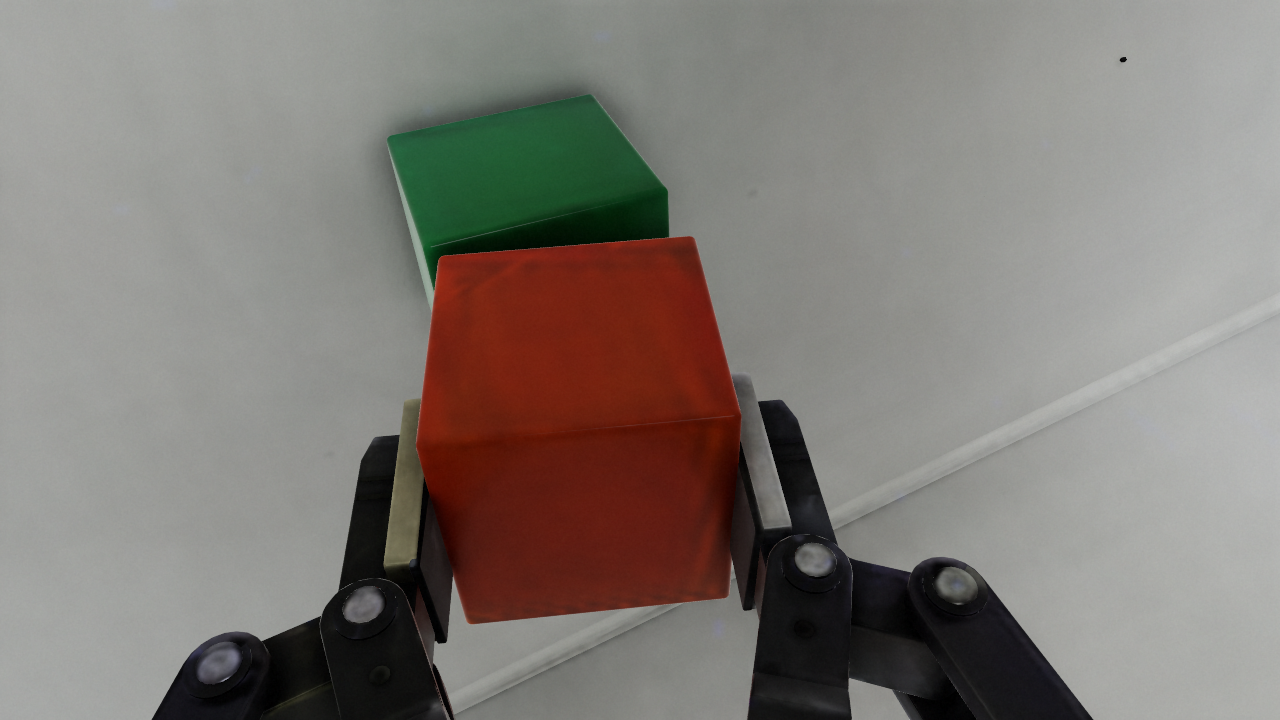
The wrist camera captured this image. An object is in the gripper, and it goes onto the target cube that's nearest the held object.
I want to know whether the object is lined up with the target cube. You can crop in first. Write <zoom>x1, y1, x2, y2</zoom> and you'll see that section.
<zoom>250, 0, 840, 590</zoom>
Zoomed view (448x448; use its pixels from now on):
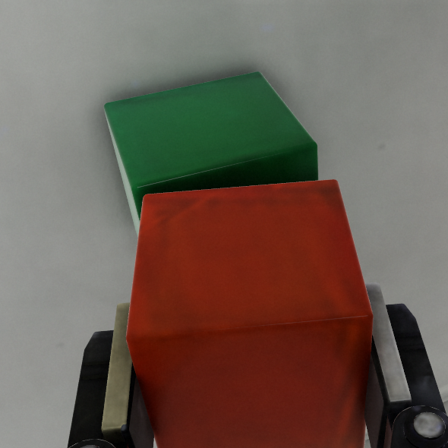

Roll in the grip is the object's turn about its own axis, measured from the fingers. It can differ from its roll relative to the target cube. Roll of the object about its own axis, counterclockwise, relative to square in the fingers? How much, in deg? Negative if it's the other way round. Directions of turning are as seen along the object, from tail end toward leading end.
0

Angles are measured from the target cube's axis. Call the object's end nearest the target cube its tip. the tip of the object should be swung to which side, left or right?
left

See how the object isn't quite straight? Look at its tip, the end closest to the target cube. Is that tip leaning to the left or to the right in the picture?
Right

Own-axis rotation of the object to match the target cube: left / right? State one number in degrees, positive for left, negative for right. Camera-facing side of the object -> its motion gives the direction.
1

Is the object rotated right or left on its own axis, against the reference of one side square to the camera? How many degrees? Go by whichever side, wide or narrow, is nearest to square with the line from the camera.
Left, 1°

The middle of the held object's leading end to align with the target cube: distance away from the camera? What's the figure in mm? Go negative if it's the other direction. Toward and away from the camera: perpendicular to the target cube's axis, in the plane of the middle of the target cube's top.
-1.9

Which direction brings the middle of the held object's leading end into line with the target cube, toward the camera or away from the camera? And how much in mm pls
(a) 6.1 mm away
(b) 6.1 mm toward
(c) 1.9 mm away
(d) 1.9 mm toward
d
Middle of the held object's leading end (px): x=248, y=258
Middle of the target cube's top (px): x=238, y=238
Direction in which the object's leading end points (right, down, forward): [-0.10, -0.66, 0.75]
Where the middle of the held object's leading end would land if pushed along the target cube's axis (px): x=240, y=243
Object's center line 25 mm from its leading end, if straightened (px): x=278, y=318
